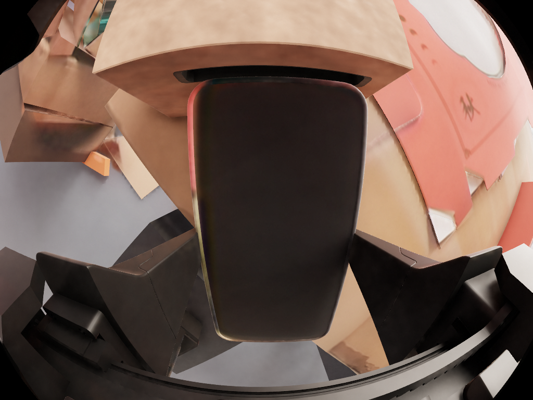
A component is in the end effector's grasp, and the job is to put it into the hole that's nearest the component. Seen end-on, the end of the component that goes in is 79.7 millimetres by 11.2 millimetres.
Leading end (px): [279, 78]
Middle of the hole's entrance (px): [274, 72]
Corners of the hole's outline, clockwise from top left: [179, 71], [366, 77], [355, 86], [188, 82]
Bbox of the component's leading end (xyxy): [199, 78, 356, 87]
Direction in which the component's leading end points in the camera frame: [0.01, -0.95, -0.31]
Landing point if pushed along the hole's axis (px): [279, 72]
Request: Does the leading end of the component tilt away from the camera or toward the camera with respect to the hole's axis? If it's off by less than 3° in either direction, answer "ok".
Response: Toward
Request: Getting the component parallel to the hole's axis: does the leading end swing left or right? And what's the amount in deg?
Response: Left, 1°
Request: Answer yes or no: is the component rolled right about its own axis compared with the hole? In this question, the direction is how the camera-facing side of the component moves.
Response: No
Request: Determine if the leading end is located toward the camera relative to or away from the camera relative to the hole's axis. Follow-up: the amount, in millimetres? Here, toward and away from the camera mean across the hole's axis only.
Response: Away, 0.2 mm
